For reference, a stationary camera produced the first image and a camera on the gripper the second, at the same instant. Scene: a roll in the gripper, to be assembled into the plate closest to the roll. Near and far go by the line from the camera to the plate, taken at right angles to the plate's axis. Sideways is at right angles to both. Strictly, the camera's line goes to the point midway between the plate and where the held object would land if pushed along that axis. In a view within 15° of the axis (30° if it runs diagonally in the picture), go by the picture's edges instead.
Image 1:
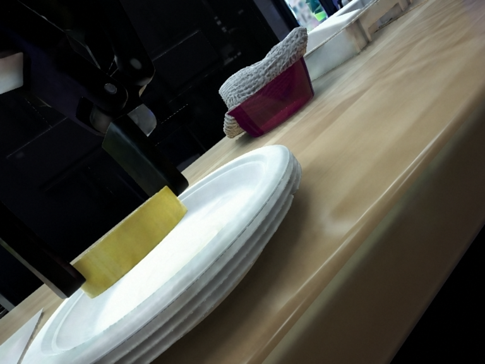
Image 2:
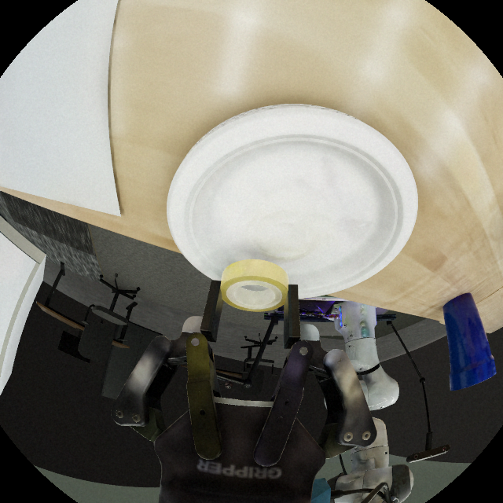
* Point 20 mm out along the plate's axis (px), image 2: [299, 273]
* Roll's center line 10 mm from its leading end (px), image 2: [254, 292]
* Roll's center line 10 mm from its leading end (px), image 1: [124, 230]
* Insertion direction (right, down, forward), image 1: [0.59, 0.77, 0.24]
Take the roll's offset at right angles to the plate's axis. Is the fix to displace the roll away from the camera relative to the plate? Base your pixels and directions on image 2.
No
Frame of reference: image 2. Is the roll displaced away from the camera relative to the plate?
Yes
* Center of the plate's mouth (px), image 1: [163, 231]
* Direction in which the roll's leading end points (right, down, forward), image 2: [0.07, -0.73, 0.68]
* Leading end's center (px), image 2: [255, 280]
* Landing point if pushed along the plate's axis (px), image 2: [255, 270]
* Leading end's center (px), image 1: [142, 249]
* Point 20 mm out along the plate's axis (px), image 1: [137, 203]
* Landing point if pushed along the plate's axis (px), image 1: [156, 264]
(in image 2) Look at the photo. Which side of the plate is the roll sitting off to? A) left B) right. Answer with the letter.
A
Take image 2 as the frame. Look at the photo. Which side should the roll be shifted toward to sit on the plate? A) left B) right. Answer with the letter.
B
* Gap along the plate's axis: 8 mm
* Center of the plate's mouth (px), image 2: [297, 244]
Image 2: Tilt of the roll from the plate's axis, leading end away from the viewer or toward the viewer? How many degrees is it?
5 deg away
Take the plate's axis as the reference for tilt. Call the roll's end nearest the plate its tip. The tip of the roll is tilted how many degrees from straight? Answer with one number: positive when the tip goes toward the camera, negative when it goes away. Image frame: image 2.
-5°
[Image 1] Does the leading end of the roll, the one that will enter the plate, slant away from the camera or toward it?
toward
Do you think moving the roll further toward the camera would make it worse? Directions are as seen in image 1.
Yes
